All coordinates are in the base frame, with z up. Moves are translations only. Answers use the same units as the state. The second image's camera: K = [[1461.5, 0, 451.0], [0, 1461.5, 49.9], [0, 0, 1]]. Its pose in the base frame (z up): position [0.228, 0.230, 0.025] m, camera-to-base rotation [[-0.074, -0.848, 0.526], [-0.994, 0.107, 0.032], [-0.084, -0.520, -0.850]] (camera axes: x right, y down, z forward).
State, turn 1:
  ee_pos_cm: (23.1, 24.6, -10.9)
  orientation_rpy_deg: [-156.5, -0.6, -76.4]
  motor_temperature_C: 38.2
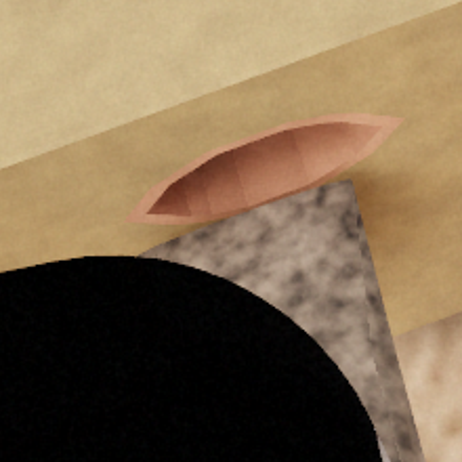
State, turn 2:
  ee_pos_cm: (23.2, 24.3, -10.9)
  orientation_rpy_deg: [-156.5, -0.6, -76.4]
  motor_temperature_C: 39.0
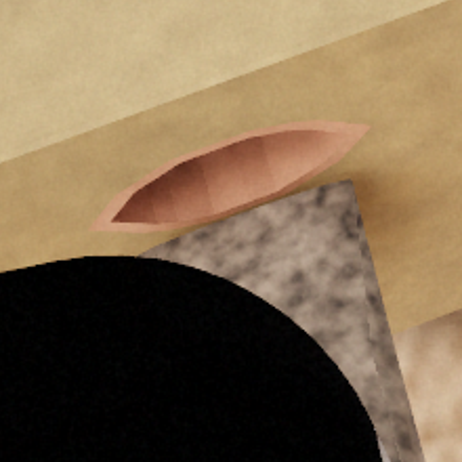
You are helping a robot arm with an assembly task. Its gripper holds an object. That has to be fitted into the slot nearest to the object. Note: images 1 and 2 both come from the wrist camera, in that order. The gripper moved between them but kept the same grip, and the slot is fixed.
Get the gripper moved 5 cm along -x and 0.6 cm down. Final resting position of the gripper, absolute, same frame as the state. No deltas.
(18.2, 24.3, -11.5)

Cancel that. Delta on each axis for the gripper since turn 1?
(0.1, -0.3, 0.0)

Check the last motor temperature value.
39.0 C
